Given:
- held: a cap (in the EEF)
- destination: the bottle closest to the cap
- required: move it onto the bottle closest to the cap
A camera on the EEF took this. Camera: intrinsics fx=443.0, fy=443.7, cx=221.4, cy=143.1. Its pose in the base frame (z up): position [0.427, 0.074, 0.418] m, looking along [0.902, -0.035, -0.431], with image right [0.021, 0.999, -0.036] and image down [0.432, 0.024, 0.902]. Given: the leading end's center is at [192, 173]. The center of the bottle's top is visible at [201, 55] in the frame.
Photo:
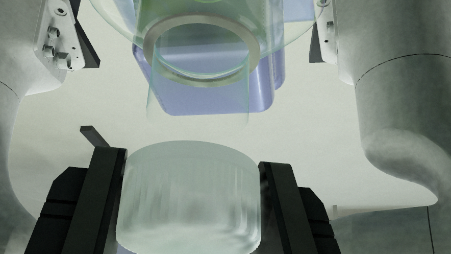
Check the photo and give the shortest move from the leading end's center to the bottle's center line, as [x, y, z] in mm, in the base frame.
[0.0, 0.3, 0.0]

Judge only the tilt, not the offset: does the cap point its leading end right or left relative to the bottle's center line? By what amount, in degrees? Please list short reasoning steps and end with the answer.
Leading end at [192, 173]
10 mm back along its center line: [189, 212]
If it were straight, that would be at [189, 213]
The difference has a component of 0.3 px right
At about 4.39 px/mm, that's 0.3 / 4.39 = 0.1 mm
Its rear end leans asin(0.1 / 10) = 1° that way, so its leading end points left
So: Left, 1°

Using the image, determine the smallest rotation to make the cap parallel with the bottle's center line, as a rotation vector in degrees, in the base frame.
[1, 4, 0]

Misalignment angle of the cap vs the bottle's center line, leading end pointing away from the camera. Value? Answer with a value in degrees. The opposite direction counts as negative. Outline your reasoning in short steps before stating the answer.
If it were straight, the cap would be seen about 68° from end-on
It's seen about 65° from end-on
Its rear end leans 68 - 65 = 3° towards the camera, so its leading end points away from the camera
So: 3

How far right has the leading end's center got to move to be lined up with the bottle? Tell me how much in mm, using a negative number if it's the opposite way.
0.3

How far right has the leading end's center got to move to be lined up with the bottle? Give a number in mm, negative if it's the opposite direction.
0.3

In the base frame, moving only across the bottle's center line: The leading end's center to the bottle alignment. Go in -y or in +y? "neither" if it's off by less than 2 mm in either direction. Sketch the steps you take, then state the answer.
Move right ≈ 0.3 mm, along [0.11, 0.99, 0.00]
Move away from the camera ≈ 0.0 mm, along [0.99, -0.11, 0.00]
y: 0.3 × 0.99 + 0.0 × -0.11 = 0.3 mm
So: neither

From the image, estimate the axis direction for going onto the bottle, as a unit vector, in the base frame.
[0.00, 0.00, -1.00]

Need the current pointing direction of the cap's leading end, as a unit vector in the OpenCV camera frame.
[0.02, -0.87, 0.49]

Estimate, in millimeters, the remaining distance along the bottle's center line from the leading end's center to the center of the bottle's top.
34.2 mm

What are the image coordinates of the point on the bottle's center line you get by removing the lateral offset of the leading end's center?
[193, 173]

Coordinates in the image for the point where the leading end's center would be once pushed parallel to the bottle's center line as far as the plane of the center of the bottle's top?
[200, 55]
